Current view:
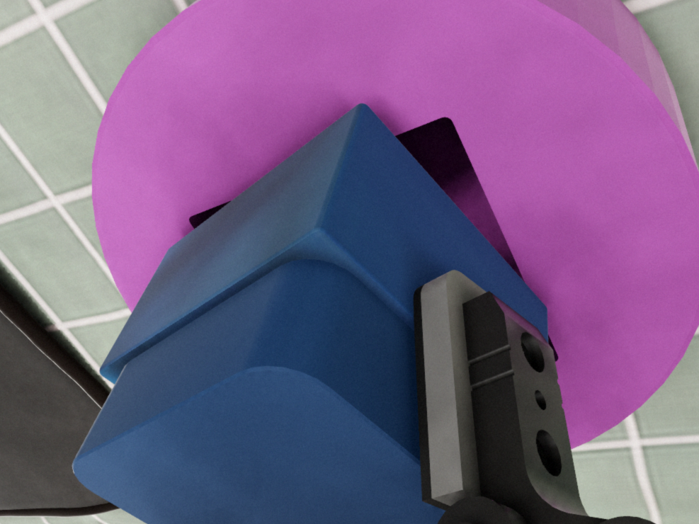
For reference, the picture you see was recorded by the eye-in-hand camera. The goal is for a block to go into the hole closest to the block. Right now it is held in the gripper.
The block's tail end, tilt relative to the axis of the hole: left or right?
right
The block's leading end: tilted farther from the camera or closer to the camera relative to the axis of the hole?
closer
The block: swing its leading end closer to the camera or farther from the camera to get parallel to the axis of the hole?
farther
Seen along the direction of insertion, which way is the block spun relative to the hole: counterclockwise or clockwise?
It's spun counterclockwise.
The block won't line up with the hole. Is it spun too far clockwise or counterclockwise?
It's spun 13° too far counterclockwise.
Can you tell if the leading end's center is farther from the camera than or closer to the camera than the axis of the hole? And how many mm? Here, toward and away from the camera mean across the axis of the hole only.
4 mm closer
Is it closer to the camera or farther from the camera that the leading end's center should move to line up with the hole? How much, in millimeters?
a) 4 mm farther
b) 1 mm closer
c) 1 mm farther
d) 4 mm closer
a
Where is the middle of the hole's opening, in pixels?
(374, 290)
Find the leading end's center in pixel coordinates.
(352, 279)
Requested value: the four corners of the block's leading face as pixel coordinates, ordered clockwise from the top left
(166, 250), (363, 99), (549, 309), (345, 397)
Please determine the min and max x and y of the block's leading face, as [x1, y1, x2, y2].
[166, 99, 549, 397]
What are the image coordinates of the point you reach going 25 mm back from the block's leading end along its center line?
(331, 360)
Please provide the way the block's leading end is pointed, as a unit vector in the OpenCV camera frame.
[0.18, -0.70, 0.69]
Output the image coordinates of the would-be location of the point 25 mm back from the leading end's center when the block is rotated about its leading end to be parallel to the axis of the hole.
(324, 354)
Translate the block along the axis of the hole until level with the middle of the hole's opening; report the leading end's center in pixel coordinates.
(355, 270)
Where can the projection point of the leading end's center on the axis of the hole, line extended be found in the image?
(371, 298)
